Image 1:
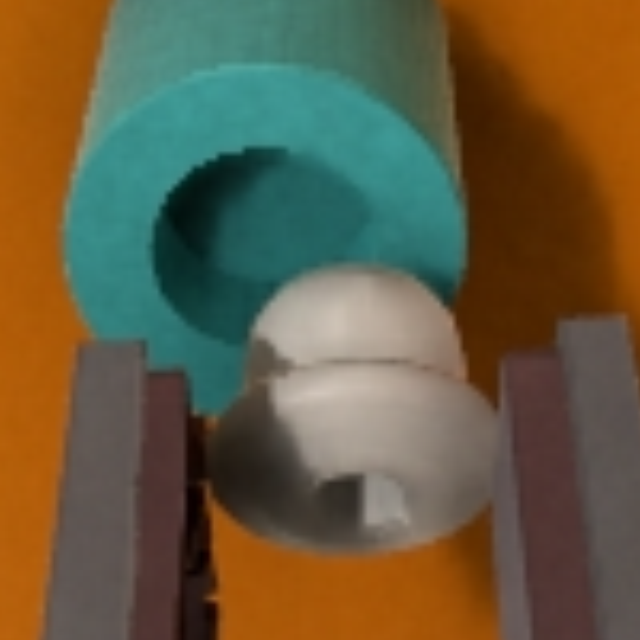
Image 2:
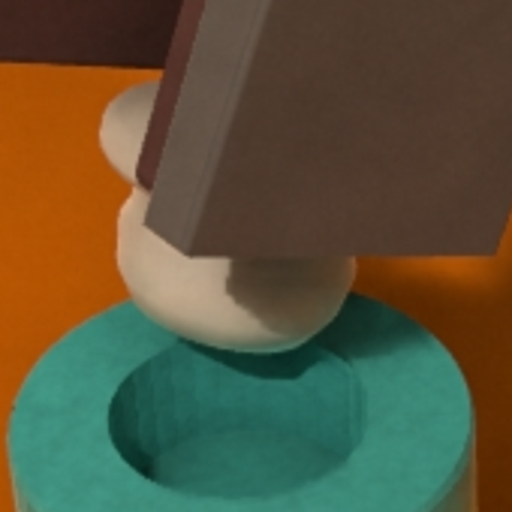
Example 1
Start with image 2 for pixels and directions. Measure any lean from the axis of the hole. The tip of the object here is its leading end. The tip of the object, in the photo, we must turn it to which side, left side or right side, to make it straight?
right
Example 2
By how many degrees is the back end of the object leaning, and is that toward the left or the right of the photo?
17°, toward the right.
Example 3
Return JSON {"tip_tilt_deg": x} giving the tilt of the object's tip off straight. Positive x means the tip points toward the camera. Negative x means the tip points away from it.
{"tip_tilt_deg": 12}
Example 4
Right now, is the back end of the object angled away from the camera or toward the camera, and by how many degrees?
Away from the camera, 12 degrees
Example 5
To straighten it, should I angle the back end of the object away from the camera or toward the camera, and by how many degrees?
Toward the camera, 12 degrees
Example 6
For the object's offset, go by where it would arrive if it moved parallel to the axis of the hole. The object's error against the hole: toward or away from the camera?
Away
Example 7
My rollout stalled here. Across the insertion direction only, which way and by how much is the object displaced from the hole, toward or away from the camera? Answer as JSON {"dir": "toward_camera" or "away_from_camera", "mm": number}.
{"dir": "away_from_camera", "mm": 6}
